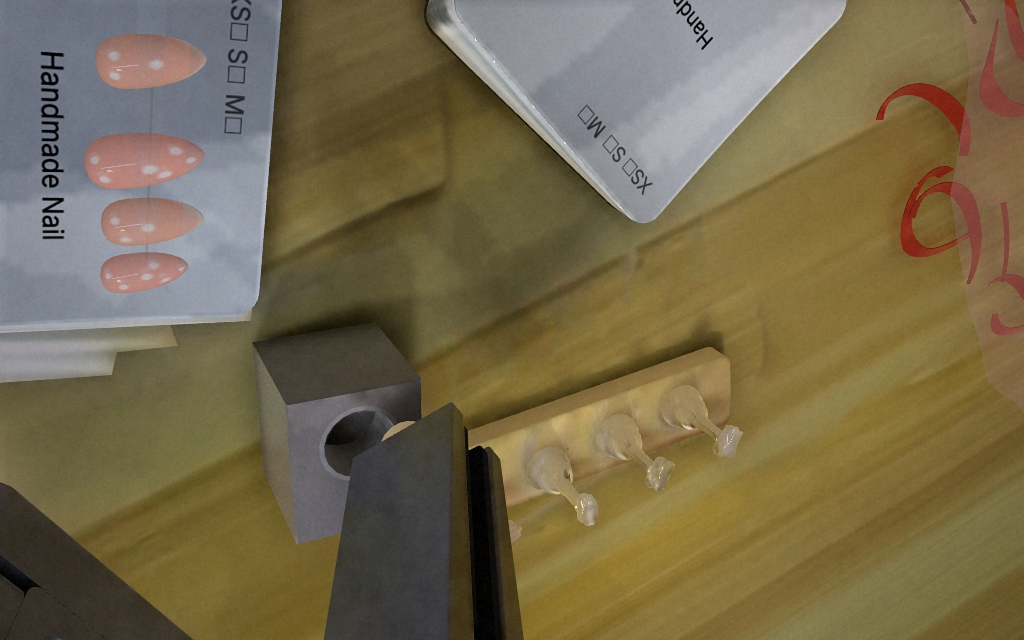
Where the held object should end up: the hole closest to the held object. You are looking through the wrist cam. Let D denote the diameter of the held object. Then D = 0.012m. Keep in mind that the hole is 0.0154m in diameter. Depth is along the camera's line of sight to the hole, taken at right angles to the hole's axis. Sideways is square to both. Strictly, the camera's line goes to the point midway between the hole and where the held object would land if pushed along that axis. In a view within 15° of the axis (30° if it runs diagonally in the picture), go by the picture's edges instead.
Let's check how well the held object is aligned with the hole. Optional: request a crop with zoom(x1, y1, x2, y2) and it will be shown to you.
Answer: zoom(320, 320, 520, 520)
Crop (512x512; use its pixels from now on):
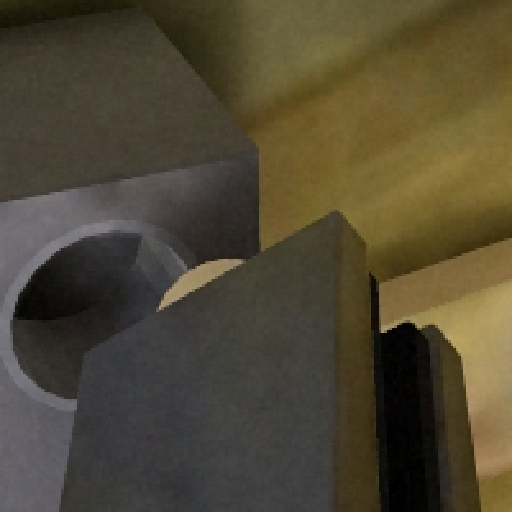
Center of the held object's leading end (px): x=220, y=332
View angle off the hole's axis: 34 degrees
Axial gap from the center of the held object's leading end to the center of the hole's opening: 9.8 mm
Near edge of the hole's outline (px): x=58, y=250
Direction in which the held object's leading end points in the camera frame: [-0.50, -0.18, 0.85]
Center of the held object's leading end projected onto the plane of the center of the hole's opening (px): x=180, y=275
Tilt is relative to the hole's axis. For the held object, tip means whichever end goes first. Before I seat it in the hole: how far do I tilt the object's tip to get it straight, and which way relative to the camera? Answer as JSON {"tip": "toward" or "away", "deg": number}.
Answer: {"tip": "toward", "deg": 8}
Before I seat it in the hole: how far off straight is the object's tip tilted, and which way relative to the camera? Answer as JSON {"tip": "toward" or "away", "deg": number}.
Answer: {"tip": "away", "deg": 8}
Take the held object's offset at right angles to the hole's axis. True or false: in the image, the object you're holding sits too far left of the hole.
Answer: False
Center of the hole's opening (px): x=104, y=317
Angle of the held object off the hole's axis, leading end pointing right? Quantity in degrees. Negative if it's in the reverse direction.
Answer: -9
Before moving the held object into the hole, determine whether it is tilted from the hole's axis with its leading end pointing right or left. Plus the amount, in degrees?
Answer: Left, 9 degrees
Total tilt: 12 degrees
